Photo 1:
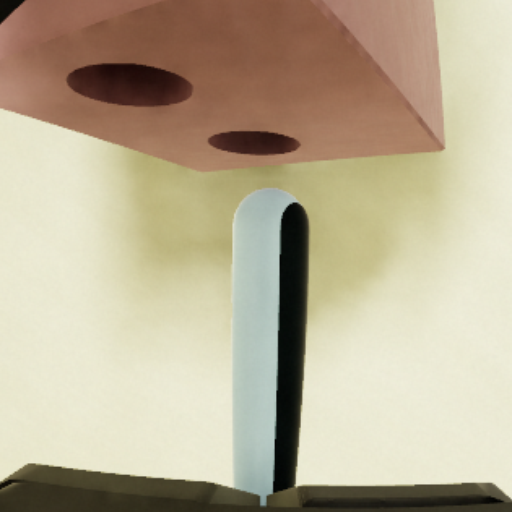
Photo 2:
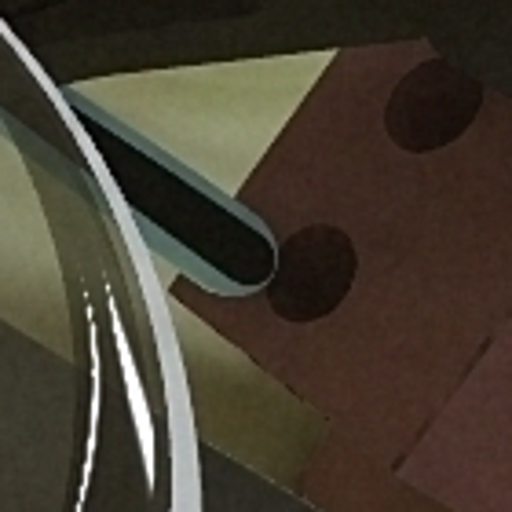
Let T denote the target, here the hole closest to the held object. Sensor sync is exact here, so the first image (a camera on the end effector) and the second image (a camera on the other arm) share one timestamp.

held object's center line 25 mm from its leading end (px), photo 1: [267, 326]

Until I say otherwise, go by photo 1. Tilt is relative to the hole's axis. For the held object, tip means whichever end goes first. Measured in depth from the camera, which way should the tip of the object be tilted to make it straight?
Toward the camera

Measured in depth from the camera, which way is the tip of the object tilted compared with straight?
Away from the camera
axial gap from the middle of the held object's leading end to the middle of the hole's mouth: 7.8 mm
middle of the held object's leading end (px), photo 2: [259, 273]
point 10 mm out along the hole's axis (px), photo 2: [257, 241]
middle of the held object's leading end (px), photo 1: [271, 189]
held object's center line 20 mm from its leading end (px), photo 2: [161, 202]

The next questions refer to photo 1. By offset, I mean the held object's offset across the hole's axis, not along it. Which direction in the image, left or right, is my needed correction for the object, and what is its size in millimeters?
Left, 3.3 mm

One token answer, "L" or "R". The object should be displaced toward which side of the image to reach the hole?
L
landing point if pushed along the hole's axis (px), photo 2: [300, 298]

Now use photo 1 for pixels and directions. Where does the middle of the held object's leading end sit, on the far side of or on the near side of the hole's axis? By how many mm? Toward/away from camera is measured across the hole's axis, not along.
3.1 mm to the far side

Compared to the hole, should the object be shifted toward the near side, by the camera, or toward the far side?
Toward the near side, 3.1 mm.
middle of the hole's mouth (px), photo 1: [254, 143]
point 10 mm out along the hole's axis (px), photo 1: [253, 198]
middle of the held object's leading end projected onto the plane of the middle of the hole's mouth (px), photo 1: [272, 148]
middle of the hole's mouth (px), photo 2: [309, 273]

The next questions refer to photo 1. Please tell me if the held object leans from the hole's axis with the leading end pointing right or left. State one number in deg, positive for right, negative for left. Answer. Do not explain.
1

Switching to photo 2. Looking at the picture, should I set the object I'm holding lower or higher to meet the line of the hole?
higher

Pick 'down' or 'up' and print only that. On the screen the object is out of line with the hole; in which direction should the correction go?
up

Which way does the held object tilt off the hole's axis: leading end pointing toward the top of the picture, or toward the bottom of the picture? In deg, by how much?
4° down

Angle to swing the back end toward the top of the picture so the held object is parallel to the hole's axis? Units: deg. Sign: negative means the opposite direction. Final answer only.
-4

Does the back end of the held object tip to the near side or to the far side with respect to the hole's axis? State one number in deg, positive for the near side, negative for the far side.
2
